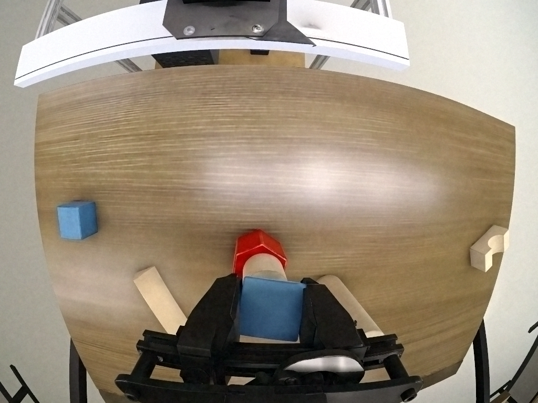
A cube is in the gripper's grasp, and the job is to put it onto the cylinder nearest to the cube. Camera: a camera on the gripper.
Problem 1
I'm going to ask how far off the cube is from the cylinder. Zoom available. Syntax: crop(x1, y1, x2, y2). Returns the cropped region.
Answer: crop(200, 210, 350, 360)
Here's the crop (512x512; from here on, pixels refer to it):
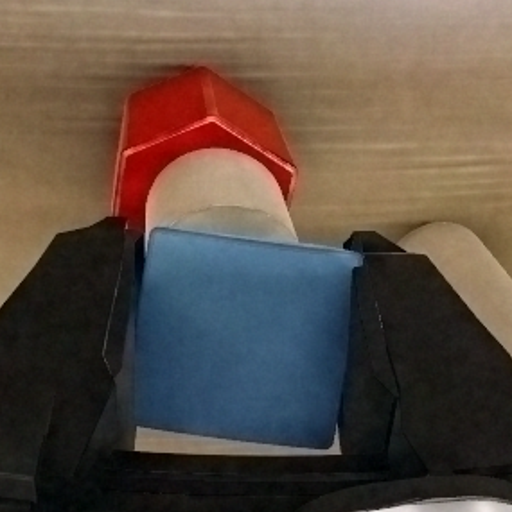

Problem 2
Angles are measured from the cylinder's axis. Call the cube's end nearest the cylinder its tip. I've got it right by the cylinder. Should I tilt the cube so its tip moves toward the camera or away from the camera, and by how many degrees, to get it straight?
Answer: Tip toward the camera, 26°

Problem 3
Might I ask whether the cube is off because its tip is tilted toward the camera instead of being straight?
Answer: No

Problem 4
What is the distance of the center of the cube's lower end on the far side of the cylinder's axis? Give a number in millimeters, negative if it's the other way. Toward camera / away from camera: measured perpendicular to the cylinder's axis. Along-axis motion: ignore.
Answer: -0.4

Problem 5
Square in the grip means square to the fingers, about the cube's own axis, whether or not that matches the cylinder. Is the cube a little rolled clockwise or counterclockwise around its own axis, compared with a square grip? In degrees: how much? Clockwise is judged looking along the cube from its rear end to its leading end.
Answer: 7 deg clockwise

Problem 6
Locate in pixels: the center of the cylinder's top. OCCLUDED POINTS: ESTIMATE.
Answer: (225, 277)

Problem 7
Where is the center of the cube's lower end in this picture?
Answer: (234, 316)

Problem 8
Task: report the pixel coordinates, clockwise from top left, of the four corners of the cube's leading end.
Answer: (160, 222), (331, 246), (308, 405), (135, 383)

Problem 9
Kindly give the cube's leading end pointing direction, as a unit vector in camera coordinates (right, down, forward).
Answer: [-0.03, 0.29, 0.96]

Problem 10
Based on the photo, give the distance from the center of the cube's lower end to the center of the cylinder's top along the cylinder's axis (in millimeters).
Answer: 14.3

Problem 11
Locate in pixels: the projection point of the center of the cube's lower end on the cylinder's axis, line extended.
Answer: (231, 318)

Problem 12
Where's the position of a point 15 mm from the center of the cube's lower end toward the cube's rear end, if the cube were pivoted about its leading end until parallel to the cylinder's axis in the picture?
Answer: (242, 368)

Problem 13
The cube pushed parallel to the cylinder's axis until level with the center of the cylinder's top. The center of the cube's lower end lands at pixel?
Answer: (228, 274)
